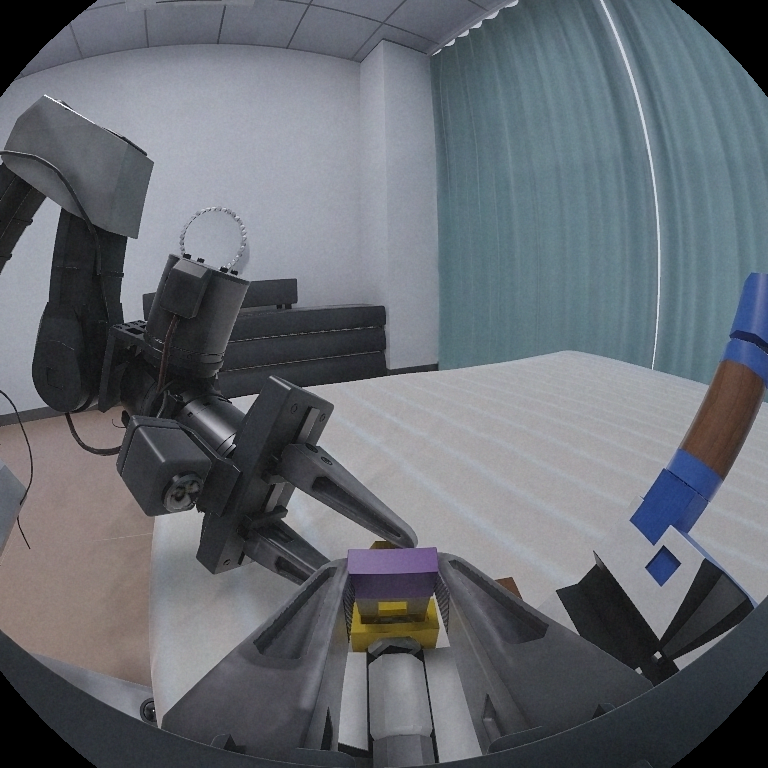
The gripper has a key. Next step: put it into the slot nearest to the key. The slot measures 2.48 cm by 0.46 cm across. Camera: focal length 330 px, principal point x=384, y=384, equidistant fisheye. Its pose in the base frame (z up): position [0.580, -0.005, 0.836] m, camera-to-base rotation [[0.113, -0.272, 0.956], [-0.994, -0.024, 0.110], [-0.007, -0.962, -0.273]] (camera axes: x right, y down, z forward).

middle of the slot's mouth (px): x=393, y=616
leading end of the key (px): x=392, y=612
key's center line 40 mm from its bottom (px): x=392, y=565
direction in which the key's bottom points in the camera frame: [0.02, 0.86, 0.52]
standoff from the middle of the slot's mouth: 2.4 mm
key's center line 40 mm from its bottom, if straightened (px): x=393, y=536
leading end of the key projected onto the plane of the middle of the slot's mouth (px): x=392, y=615
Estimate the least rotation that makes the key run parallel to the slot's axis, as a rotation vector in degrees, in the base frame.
[-1, 15, 0]
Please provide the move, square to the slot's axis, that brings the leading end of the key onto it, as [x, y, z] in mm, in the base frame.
[-0.3, -0.5, 0.0]
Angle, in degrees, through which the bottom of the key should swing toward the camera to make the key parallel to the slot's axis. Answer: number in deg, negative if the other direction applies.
15
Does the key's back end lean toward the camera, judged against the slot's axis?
yes
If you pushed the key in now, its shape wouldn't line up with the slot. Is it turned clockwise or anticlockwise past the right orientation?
It's turned clockwise past it.
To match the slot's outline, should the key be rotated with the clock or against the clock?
against
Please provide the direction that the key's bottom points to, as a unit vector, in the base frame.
[0.26, 0.02, -0.96]
